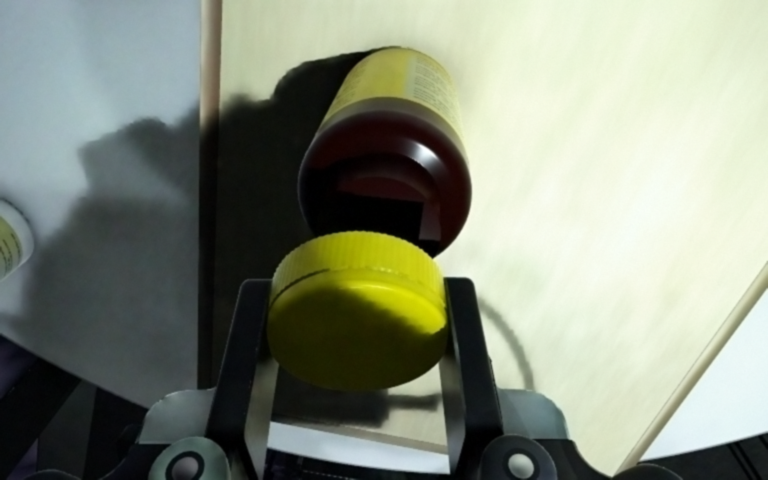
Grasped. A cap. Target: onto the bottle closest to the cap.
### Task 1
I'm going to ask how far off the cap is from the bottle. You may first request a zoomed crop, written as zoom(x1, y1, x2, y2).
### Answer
zoom(270, 100, 620, 450)
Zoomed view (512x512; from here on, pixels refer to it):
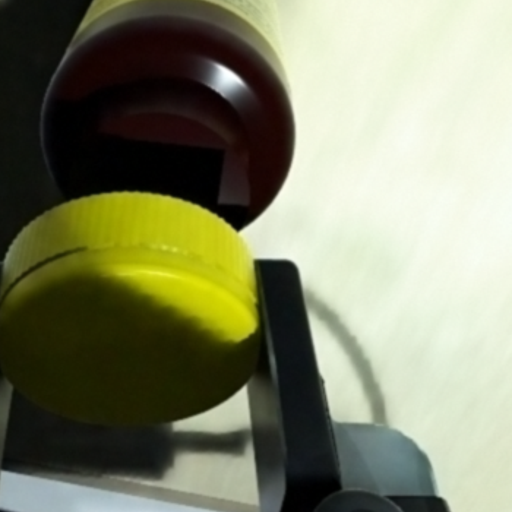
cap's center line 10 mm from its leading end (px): (129, 334)
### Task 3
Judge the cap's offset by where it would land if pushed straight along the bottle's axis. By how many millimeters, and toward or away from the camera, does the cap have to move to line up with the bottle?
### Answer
6.2 mm toward the camera.
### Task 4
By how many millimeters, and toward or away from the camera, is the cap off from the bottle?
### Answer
6.2 mm away from the camera.
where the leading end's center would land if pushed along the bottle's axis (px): (141, 223)
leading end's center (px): (130, 283)
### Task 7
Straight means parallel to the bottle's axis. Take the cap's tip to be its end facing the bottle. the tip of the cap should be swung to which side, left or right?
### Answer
right
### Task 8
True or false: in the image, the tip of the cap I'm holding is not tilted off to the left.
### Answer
False
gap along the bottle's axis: 17.7 mm
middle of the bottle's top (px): (158, 196)
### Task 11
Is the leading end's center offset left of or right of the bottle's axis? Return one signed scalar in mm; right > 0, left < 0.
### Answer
-2.1
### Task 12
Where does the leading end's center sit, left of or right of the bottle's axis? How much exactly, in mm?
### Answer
left, 2.1 mm
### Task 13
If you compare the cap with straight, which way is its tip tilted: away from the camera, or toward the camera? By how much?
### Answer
Toward the camera, 11 degrees
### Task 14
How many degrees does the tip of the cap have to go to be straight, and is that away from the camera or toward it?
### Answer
11°, away from the camera
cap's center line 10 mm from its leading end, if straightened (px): (122, 324)
